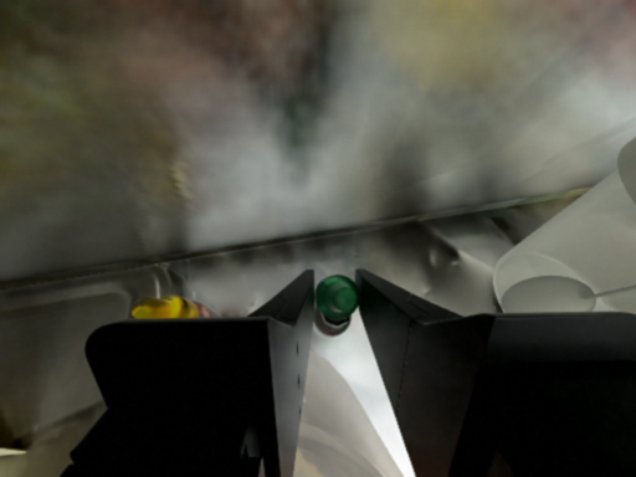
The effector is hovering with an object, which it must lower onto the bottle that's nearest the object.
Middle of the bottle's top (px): [336, 309]
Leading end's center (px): [334, 295]
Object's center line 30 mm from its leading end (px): [341, 298]
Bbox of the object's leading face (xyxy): [314, 275, 354, 316]
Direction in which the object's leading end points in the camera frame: [-0.01, 0.22, 0.97]
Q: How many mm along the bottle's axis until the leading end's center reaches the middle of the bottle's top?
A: Unclear from nearly end-on: probably 0 to 12 mm. A side view would help.
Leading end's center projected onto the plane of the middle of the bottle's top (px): [333, 298]
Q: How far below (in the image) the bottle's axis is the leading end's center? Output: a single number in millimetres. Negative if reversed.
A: -5.9
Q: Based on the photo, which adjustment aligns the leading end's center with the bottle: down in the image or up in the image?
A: Down
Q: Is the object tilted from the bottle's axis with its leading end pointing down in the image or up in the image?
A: Up
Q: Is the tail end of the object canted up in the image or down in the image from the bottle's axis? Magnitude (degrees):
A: Down, 15°
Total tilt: 15°
